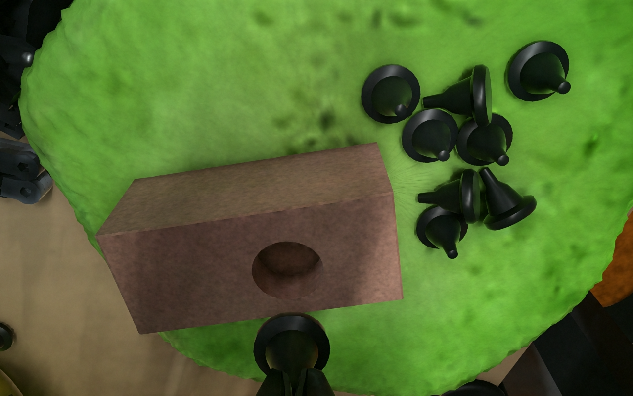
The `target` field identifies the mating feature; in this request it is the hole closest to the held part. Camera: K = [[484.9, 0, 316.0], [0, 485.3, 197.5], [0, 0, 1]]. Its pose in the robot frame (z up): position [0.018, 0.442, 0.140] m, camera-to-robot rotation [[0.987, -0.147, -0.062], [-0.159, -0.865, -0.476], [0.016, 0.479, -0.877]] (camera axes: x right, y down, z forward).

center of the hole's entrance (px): (287, 271)
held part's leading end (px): (292, 343)
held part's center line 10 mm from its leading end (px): (291, 372)
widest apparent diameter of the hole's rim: 72 px
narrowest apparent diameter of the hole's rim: 58 px
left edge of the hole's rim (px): (251, 270)
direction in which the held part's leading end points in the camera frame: [-0.03, -0.27, 0.96]
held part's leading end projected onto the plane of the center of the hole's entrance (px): (294, 277)
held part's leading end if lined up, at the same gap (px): (284, 336)

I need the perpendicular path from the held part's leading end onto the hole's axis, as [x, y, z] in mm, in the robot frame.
[-1.3, 2.0, 0.0]

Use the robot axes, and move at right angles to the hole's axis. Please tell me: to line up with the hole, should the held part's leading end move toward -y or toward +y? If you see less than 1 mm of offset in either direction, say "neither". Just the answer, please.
+y

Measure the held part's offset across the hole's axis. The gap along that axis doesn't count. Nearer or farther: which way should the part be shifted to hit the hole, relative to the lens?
Nearer

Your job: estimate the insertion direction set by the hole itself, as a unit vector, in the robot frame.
[0.00, 0.00, -1.00]

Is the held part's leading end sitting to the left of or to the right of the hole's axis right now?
right

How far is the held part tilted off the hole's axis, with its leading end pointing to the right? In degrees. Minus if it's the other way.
-0.2

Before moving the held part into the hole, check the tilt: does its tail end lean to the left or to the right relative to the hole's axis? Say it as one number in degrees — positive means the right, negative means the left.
0.2

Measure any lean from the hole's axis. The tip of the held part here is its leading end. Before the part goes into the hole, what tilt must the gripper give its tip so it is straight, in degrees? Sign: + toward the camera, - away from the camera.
+13.2°

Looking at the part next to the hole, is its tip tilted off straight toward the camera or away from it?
Its tip is tilted off away from the camera.

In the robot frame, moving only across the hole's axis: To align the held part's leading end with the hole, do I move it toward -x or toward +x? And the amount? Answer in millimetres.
-x, 1.3 mm
